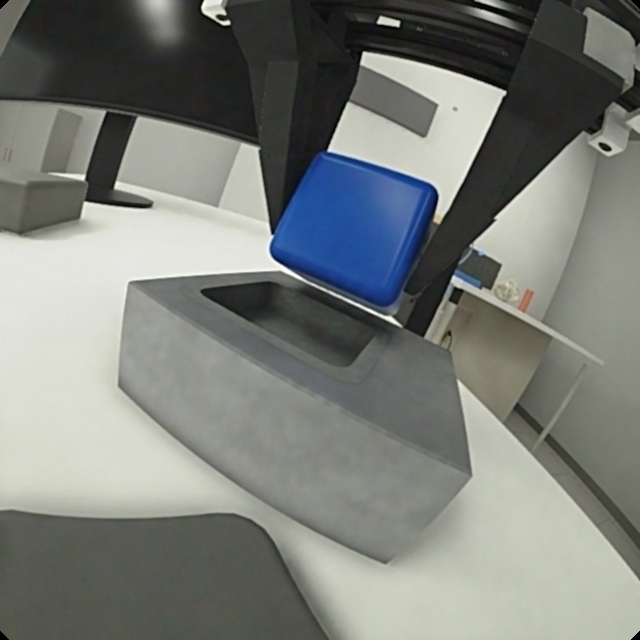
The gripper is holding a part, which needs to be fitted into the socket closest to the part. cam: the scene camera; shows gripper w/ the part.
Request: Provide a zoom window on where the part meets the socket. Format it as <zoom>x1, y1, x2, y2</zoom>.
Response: <zoom>120, 90, 470, 440</zoom>
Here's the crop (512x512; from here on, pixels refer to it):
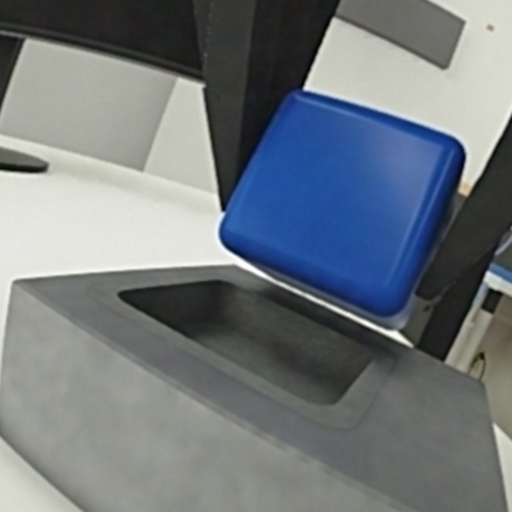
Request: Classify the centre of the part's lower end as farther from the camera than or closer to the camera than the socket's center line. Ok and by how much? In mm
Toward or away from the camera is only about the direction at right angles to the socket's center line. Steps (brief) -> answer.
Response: Bottom at [315, 294], socket at [260, 326]
Gap along the axis ≈ 5.9 mm
Pushed straight in, it lands at [306, 318]
Its miss has a component of 23.7 px farther from the camera
Scale that way ≈ 1.28 px/mm
Offset = 23.7 / 1.28 = 18.5 mm
=> farther, 18.5 mm
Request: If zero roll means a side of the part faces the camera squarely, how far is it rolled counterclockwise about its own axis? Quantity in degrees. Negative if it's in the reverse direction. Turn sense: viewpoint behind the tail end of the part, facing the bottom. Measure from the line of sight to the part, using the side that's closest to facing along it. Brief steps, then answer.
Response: Across its bottom, its midline runs from [243, 263] to [394, 330]
Square to the camera, that would run from [238, 260] to [392, 330]
So it's rolled about 14° clockwise
=> -14
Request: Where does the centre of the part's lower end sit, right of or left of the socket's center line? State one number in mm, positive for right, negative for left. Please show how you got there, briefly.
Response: Bottom at [315, 294], socket at [260, 326]
Gap along the axis ≈ 5.9 mm
Pushed straight in, it lands at [306, 318]
Its miss has a component of 39.2 px right
Scale that way ≈ 4.78 px/mm
Offset = 39.2 / 4.78 = 8.2 mm
=> 8.2
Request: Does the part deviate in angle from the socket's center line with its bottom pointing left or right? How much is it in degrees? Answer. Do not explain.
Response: left, 3°
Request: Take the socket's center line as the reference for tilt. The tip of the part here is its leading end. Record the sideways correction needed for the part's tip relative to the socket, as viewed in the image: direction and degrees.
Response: Right, 3°
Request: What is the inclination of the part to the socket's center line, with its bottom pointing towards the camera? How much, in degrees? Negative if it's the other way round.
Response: 14
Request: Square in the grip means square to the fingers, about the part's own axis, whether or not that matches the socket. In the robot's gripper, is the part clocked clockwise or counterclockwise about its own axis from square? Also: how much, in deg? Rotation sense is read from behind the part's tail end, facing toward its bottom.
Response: clockwise, 1°
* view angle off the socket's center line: 73°
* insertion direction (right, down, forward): [-0.36, 0.89, 0.29]
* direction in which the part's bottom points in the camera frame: [-0.42, 0.91, 0.05]
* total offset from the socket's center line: 20.2 mm
